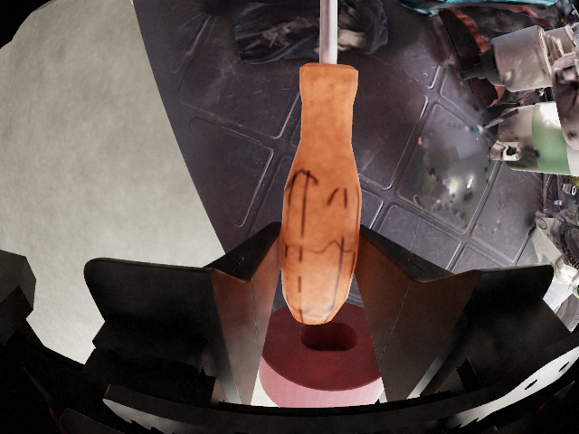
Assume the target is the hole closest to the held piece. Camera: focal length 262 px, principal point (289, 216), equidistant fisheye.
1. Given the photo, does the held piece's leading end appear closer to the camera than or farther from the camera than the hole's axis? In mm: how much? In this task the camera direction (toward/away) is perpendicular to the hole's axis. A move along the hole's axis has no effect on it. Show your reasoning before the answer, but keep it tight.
Leading end at (312, 317), hole at (328, 335)
Gap along the axis ≈ 18.6 mm
Pushed straight in, it lands at (309, 344)
Its miss has a component of 10.7 px closer to the camera
Scale that way ≈ 1.18 px/mm
Offset = 10.7 / 1.18 = 9.1 mm
Answer: Closer, 9.1 mm
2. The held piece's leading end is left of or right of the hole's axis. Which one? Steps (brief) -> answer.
Leading end at (312, 317), hole at (328, 335)
Gap along the axis ≈ 18.6 mm
Pushed straight in, it lands at (309, 344)
Its miss has a component of 17.9 px left
Scale that way ≈ 1.85 px/mm
Offset = 17.9 / 1.85 = 9.7 mm
Answer: Left
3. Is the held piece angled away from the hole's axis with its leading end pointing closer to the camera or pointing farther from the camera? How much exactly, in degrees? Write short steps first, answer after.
If it were straight, the held piece would be seen about 54° from end-on
It's seen about 44° from end-on
Its back end leans 54 - 44 = 10° closer to the camera, so its leading end points farther from the camera
Answer: Farther, 10 degrees
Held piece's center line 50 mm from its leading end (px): (320, 226)
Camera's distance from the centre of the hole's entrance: 15.0 cm
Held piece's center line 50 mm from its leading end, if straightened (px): (321, 219)
